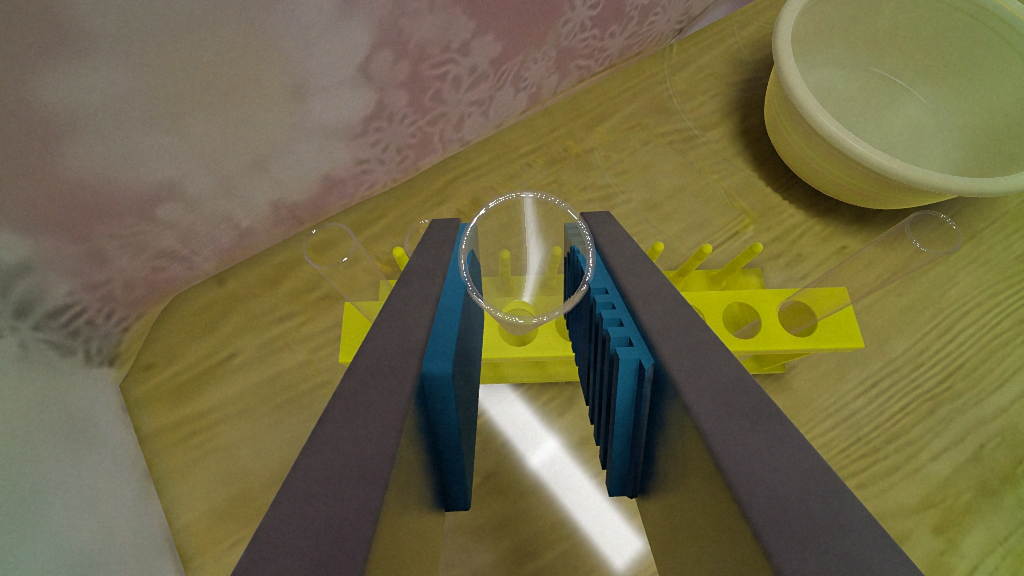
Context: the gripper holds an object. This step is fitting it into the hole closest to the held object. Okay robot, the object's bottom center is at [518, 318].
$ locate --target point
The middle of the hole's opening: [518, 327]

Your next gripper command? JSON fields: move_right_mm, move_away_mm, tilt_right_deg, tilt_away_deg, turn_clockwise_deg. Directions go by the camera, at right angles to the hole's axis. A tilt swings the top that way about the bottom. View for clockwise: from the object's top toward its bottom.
{"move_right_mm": 0.6, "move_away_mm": -2.2, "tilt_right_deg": 0, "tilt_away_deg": 14, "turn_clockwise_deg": 0}
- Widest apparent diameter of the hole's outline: 39 px
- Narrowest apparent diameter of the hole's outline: 38 px
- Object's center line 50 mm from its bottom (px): [518, 312]
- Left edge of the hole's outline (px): [498, 325]
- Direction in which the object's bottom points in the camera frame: [0.01, 0.12, 0.99]
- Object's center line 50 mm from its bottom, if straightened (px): [520, 285]
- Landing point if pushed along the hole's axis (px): [517, 323]
